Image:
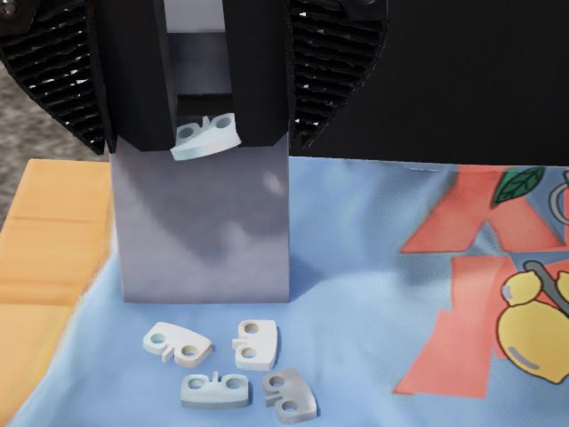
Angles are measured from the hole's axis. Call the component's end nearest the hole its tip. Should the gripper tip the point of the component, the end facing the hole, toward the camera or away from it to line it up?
Away from it

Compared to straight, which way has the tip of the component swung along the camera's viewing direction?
Toward the camera

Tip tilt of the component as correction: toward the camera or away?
As correction, the tip should be tilted 3° away from the camera.

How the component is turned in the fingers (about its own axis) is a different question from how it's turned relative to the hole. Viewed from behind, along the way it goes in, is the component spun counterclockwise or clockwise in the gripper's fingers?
counterclockwise

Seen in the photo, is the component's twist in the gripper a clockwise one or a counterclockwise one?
It's a counterclockwise twist.

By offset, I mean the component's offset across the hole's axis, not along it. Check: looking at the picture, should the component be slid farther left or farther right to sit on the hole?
Farther right

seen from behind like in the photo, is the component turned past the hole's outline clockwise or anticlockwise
anticlockwise

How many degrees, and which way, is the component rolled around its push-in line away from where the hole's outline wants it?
17° counterclockwise.

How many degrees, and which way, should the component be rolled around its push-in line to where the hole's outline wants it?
17° clockwise.
